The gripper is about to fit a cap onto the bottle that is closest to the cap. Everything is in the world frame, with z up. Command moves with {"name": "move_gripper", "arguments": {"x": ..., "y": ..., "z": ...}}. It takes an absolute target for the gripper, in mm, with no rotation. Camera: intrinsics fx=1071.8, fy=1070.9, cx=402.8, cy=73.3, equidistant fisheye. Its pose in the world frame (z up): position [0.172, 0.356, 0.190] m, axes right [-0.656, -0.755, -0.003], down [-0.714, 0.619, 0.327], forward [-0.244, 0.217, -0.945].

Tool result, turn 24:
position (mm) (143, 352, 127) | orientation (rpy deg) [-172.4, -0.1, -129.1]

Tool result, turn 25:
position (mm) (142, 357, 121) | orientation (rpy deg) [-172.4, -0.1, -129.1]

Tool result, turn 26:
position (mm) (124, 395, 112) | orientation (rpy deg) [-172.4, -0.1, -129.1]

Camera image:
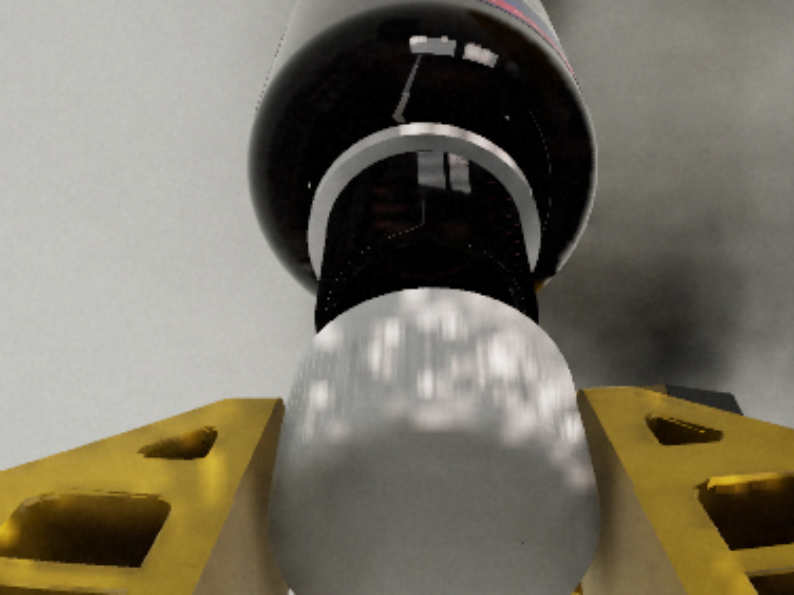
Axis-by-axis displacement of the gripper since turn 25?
(-18, 38, -9)
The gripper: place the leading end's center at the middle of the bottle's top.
{"name": "move_gripper", "arguments": {"x": 126, "y": 393, "z": 100}}
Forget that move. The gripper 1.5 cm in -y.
{"name": "move_gripper", "arguments": {"x": 124, "y": 380, "z": 112}}
